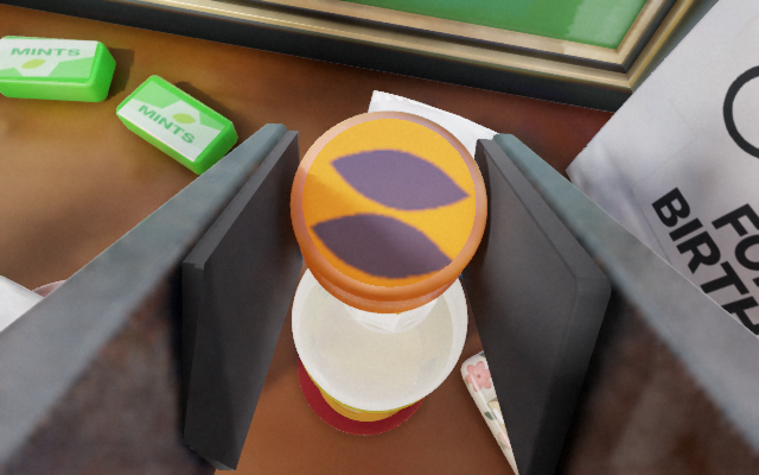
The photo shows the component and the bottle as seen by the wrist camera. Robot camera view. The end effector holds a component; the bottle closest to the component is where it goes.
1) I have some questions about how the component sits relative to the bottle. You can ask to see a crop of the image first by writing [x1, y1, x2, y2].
[200, 140, 480, 420]
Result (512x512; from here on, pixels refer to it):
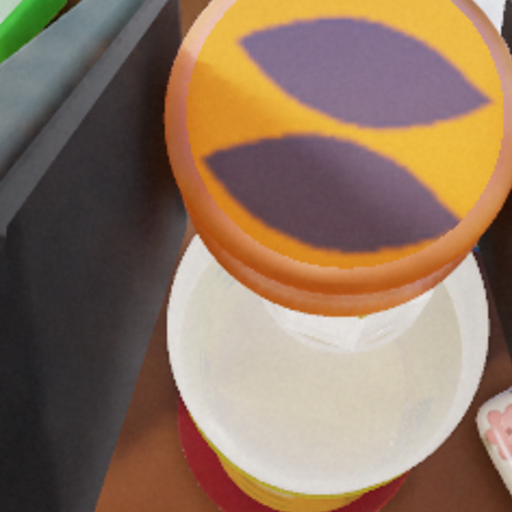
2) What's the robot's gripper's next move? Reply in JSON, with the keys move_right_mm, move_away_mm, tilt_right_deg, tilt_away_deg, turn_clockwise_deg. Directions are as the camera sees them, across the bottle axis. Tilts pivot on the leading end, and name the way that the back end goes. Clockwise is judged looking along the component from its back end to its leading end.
{"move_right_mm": 3.9, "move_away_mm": 2.5, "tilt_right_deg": 0, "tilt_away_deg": 10, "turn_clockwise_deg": 0}
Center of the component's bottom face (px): (338, 158)
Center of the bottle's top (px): (354, 229)
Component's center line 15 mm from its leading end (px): (343, 123)
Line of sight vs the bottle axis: 18.1°
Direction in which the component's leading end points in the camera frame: [-0.02, 0.19, 0.98]
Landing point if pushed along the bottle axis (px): (323, 238)
